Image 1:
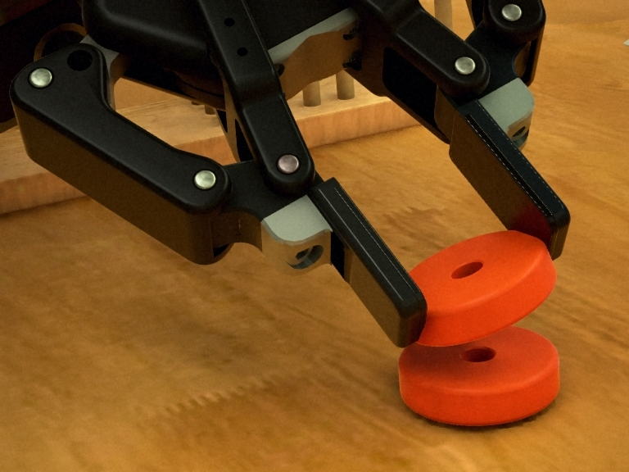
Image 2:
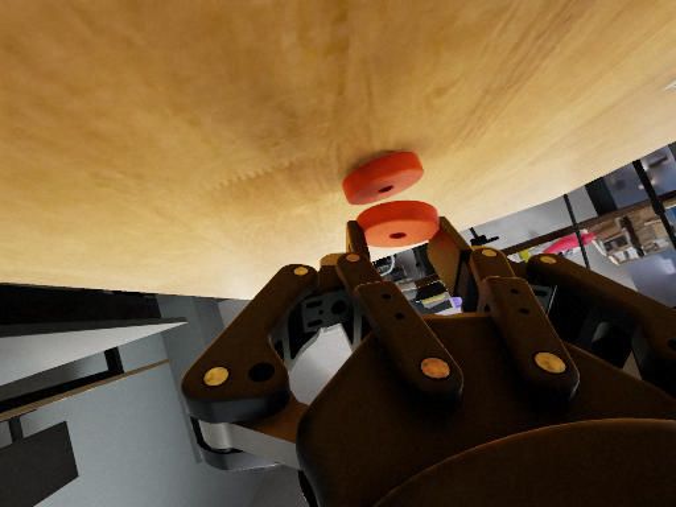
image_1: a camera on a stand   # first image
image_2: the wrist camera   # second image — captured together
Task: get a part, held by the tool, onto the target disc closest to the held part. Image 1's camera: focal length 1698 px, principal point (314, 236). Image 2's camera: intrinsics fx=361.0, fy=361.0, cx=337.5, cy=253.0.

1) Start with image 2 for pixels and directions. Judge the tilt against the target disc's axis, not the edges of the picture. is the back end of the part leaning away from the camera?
no
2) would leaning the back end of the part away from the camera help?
yes
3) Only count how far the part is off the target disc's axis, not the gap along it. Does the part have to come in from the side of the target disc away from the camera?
Yes
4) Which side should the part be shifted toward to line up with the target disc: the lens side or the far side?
the lens side
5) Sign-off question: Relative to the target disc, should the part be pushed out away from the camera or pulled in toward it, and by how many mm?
In toward the camera, 1.9 mm
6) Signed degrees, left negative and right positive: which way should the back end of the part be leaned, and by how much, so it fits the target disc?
+13°
